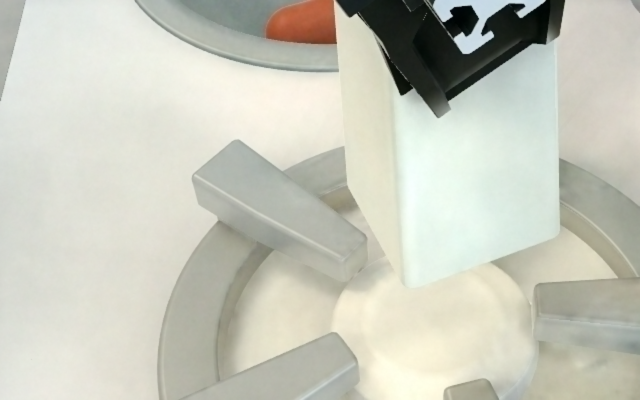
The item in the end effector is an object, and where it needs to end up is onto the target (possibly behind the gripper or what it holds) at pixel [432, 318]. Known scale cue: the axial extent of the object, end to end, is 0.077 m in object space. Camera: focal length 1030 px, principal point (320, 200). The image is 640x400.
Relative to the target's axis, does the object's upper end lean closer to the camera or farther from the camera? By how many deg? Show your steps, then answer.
If it were straight, the object would be seen about 40° from end-on
It's seen about 43° from end-on
Its upper end leans 43 - 40 = 3° farther from the camera, so its bottom points closer to the camera
Final answer: 3° farther
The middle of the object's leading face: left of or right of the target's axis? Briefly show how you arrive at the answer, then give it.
Bottom at (449, 207), target at (432, 318)
Gap along the axis ≈ 38.6 mm
Pushed straight on, it lands at (446, 315)
Its miss has a component of 13.8 px right
Scale that way ≈ 4.34 px/mm
Offset = 13.8 / 4.34 = 3.2 mm
Final answer: Right
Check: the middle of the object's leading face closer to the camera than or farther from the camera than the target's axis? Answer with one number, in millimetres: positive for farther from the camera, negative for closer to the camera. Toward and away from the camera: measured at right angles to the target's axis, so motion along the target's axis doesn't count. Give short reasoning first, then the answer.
Bottom at (449, 207), target at (432, 318)
Gap along the axis ≈ 38.6 mm
Pushed straight on, it lands at (446, 315)
Its miss has a component of 2.9 px farther from the camera
Scale that way ≈ 3.58 px/mm
Offset = 2.9 / 3.58 = 0.8 mm
Final answer: 0.8
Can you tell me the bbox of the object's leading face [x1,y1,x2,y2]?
[344, 132, 564, 293]
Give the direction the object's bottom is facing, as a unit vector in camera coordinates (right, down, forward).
[0.12, 0.69, 0.71]
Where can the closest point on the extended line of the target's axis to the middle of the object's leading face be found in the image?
(433, 210)
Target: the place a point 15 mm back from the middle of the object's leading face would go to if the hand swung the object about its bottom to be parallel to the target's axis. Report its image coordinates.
(451, 157)
